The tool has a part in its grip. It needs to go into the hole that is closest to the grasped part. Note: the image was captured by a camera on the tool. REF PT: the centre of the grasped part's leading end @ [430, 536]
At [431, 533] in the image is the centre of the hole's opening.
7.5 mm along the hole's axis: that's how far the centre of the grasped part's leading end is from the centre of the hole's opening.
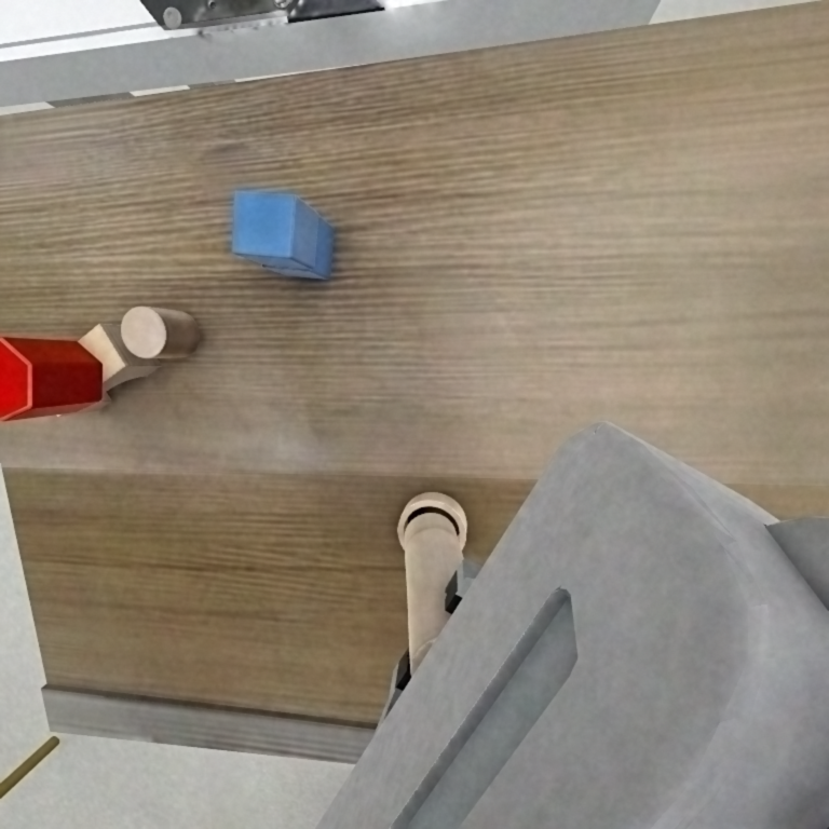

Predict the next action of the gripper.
Tilt the part's rear end 12 degrees left and 2 degrees closer to the camera, pivoting on its leading end. Shift the part 2 mm farther from the camera. Then slide it straight in.

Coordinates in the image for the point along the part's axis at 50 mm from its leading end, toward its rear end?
[439, 595]

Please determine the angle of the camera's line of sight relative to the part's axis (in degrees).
31 degrees

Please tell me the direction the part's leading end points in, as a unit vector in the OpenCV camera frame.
[-0.04, -0.24, 0.97]

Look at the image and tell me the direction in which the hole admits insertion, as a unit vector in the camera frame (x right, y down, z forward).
[0.15, -0.15, 0.98]

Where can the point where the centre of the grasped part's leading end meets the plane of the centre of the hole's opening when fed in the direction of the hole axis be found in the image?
[431, 530]
